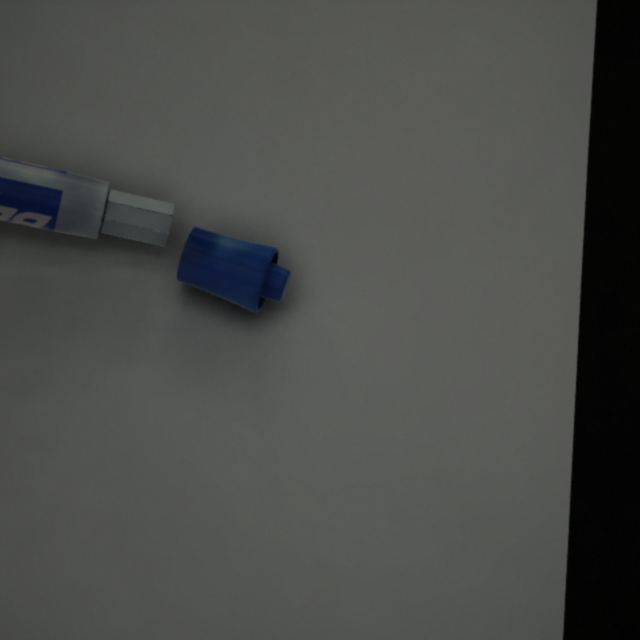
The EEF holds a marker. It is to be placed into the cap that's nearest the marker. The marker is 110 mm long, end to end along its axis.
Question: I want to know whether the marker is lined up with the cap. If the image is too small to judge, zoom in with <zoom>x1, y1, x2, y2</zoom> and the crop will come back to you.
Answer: <zoom>0, 130, 260, 390</zoom>
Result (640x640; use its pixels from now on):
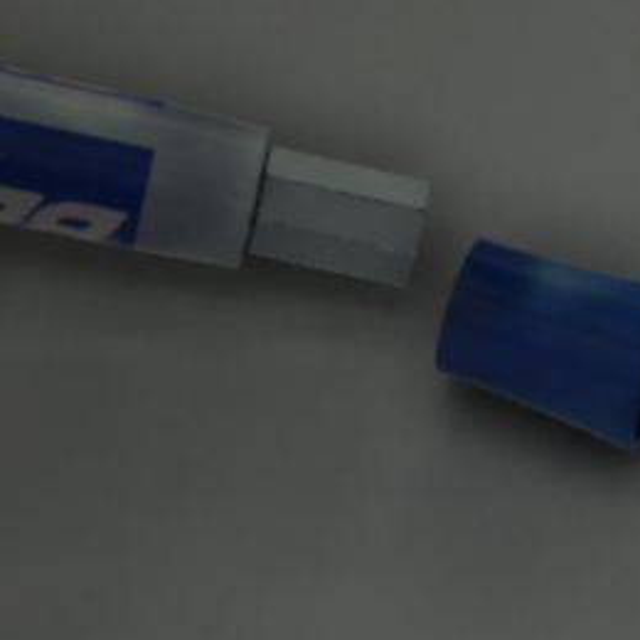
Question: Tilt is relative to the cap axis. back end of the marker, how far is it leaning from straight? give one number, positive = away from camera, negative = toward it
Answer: -14.3°
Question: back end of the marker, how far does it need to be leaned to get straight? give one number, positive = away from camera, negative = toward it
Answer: +14.3°
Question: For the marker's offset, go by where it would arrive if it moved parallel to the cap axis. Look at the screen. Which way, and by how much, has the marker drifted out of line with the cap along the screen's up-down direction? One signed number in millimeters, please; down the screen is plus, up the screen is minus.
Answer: -6.1 mm
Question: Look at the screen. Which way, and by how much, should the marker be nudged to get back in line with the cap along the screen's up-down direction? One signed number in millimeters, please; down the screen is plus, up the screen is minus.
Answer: +6.1 mm
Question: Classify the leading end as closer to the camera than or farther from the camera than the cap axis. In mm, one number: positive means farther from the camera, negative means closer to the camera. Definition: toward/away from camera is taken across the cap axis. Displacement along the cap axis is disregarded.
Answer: 1.9
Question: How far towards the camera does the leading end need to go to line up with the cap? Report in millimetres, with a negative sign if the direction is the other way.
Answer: 1.9
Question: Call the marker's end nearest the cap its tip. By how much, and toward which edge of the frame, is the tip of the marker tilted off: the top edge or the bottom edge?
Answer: 5.9° toward the top edge
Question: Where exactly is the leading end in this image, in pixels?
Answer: (416, 233)
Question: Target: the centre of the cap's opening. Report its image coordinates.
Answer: (460, 305)
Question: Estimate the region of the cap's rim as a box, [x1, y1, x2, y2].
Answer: [437, 244, 482, 365]
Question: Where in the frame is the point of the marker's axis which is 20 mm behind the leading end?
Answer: (242, 195)
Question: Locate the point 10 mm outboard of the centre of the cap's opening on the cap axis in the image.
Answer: (376, 277)
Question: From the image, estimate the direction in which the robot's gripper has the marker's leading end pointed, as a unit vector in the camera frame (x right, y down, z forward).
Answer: [0.97, 0.21, 0.14]
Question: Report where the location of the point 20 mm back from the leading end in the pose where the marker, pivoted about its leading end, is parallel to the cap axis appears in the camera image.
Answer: (250, 179)
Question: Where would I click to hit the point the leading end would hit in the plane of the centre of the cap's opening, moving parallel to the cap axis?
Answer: (479, 254)
